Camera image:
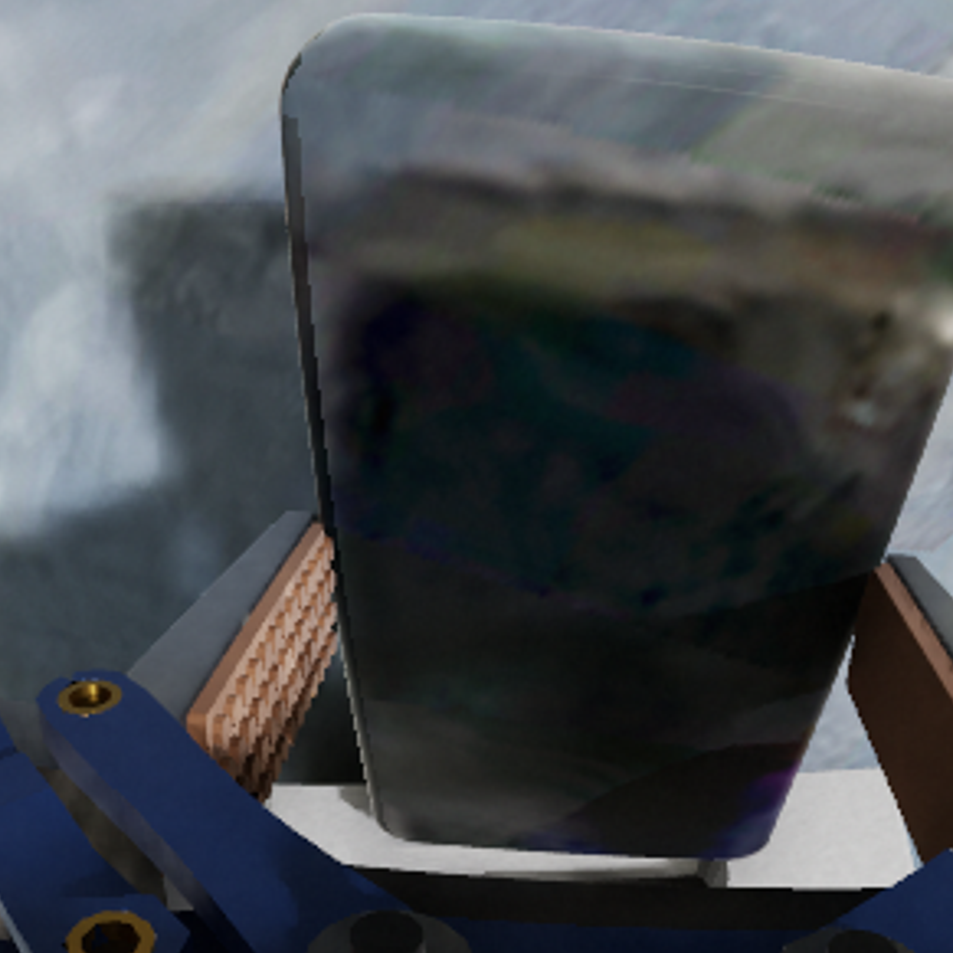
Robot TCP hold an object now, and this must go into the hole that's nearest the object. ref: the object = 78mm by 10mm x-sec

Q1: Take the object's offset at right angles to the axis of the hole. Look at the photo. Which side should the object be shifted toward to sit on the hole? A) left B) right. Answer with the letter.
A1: A
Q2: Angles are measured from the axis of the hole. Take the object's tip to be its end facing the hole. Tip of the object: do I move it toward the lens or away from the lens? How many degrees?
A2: Away from the lens, 4°
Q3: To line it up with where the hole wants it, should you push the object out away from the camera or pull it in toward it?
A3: Pull in
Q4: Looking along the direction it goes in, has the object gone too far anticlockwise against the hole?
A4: No
